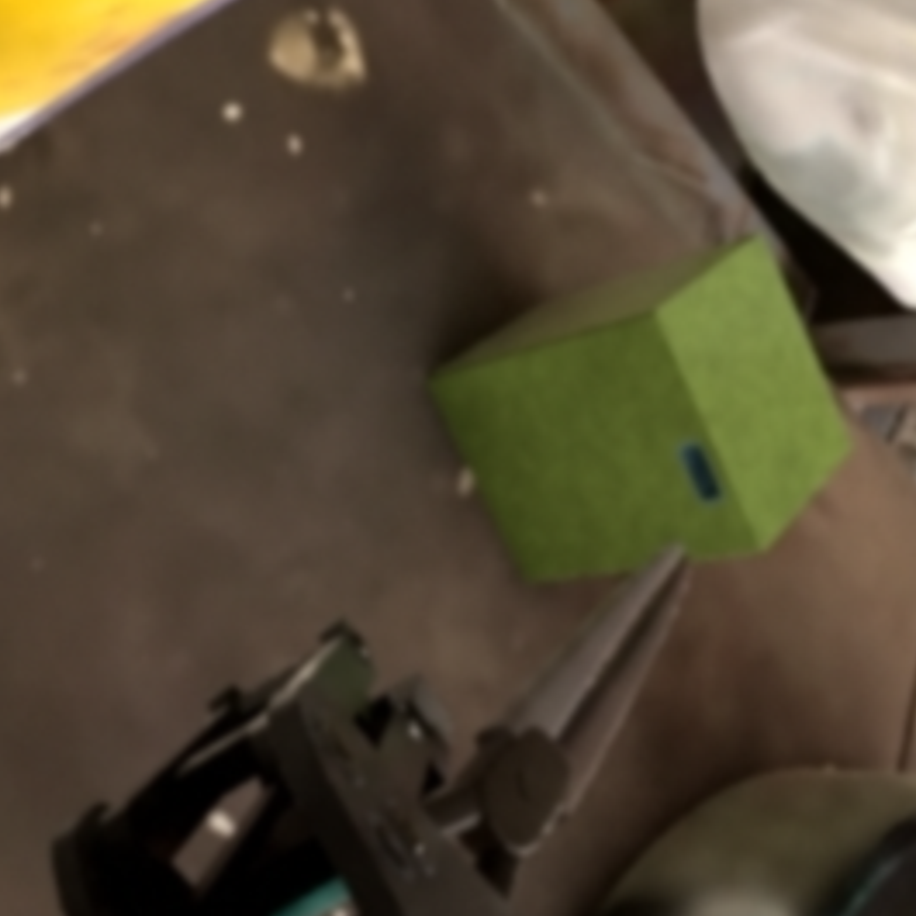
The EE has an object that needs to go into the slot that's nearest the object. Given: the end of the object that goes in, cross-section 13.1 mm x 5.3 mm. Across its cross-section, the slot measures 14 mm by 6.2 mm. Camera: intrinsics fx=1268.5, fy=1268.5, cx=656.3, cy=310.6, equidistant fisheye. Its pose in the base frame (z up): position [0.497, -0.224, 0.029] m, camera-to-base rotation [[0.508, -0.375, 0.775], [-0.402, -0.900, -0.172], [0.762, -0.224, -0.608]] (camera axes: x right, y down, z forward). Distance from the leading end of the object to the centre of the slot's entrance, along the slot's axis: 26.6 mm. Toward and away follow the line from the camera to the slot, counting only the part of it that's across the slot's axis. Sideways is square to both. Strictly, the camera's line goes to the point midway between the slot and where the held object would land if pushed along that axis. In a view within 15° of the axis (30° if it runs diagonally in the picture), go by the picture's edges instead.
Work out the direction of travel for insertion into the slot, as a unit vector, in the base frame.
[1.00, 0.00, 0.00]
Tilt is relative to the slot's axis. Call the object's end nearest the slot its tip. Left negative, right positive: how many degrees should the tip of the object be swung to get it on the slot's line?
5°
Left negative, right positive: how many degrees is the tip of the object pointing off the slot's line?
-5°
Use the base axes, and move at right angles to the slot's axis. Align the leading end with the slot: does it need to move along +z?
No
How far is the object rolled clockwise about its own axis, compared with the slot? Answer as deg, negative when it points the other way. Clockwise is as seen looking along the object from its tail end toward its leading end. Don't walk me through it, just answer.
-9
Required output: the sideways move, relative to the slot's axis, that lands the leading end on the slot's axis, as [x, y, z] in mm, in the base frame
[0.0, 6.2, -8.5]
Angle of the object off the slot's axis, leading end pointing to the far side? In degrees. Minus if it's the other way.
14
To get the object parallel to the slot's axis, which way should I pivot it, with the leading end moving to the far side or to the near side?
Near side
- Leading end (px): (682, 553)
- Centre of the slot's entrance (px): (700, 473)
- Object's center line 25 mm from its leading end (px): (642, 609)
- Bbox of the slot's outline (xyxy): [677, 443, 723, 501]
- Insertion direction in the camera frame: [0.51, -0.37, 0.78]
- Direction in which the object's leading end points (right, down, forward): [0.32, -0.27, 0.91]
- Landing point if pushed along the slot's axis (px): (741, 491)
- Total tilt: 15°
